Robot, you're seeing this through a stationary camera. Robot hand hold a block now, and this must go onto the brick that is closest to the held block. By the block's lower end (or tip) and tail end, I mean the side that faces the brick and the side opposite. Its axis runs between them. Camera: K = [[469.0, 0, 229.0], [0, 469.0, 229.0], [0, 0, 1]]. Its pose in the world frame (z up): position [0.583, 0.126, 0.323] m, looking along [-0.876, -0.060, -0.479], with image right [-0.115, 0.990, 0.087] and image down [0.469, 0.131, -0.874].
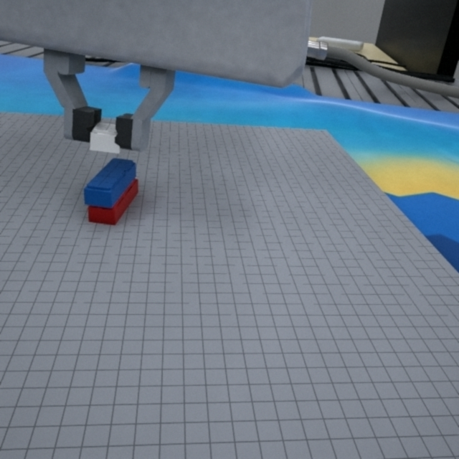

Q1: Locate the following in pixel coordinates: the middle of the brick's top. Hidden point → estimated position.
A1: [111, 171]

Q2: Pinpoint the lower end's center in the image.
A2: [107, 147]

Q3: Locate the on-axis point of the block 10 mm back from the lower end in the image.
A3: [108, 129]

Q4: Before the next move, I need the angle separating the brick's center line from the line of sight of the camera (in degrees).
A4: 67.8

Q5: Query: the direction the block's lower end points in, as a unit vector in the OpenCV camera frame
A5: [-0.15, 0.92, 0.36]

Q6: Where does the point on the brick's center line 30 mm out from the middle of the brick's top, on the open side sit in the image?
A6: [109, 121]

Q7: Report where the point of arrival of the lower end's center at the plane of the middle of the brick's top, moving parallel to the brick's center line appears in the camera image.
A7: [108, 173]

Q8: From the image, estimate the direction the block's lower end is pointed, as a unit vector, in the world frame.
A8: [0.13, -0.05, -0.99]

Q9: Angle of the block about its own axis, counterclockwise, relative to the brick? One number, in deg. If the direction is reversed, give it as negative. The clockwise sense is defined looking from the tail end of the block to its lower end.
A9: +13.0

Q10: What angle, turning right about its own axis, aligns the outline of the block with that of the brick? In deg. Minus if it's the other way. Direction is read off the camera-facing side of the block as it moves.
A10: -13.0

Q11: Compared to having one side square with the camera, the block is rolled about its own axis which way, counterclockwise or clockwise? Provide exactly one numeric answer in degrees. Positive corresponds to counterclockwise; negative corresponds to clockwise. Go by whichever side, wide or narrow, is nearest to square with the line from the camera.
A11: -5.6

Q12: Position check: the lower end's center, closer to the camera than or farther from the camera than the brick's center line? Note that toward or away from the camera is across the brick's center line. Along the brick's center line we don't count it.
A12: closer

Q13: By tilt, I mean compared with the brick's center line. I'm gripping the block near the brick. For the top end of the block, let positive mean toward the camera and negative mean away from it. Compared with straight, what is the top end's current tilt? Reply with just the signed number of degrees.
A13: -6.1

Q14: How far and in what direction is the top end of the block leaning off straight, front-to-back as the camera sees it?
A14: 6.1° away from the camera

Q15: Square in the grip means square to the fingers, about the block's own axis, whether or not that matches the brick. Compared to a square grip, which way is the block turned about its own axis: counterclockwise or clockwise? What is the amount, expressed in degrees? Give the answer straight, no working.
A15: 14.3° counterclockwise

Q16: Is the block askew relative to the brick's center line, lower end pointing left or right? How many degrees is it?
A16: 5.5° left

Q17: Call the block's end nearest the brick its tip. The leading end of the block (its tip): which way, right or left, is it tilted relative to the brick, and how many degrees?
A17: Left, 5.5°

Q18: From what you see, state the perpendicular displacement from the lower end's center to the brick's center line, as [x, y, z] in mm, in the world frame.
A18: [-3.1, 1.0, 0.0]

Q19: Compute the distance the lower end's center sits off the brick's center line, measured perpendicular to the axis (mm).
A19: 3.2

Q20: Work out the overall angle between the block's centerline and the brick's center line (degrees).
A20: 8.2
